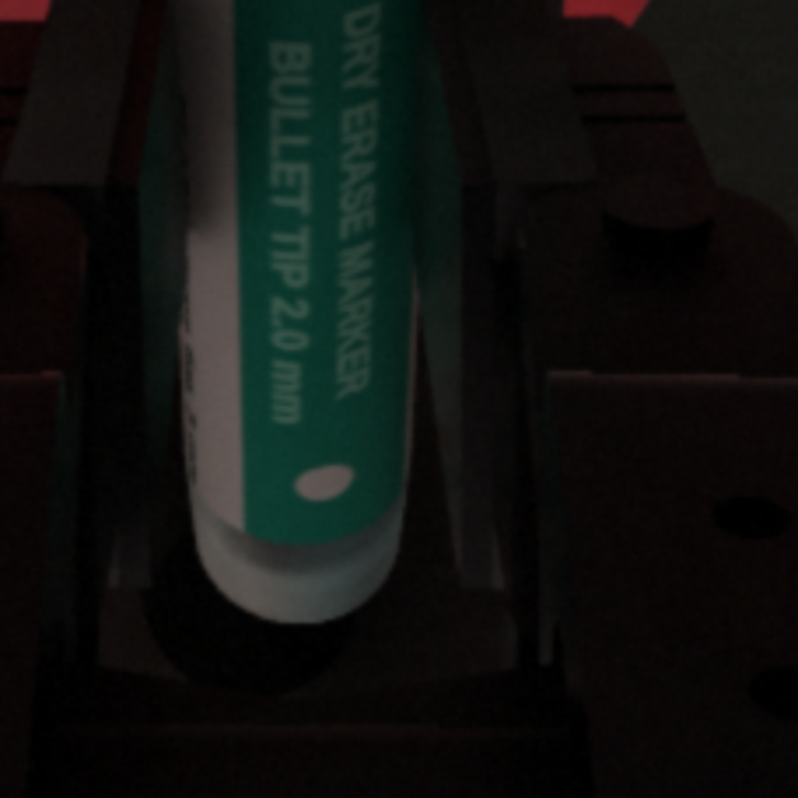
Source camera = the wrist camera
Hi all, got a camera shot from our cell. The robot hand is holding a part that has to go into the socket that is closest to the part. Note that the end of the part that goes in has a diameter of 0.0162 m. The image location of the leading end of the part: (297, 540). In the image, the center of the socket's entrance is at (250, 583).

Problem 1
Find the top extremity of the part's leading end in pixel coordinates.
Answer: (294, 454)
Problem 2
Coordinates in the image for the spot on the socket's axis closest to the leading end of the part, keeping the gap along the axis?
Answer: (249, 561)
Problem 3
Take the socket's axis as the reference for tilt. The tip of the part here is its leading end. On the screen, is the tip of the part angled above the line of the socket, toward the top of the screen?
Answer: No
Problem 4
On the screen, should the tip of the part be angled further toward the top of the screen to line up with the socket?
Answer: Yes
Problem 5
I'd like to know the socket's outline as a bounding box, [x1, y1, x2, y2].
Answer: [140, 472, 361, 699]
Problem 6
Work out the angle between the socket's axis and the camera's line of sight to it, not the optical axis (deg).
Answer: 13
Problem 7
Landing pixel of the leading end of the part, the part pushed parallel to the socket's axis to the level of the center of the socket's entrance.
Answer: (296, 562)
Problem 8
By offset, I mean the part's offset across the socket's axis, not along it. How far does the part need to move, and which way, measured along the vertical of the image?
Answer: 2 mm toward the bottom
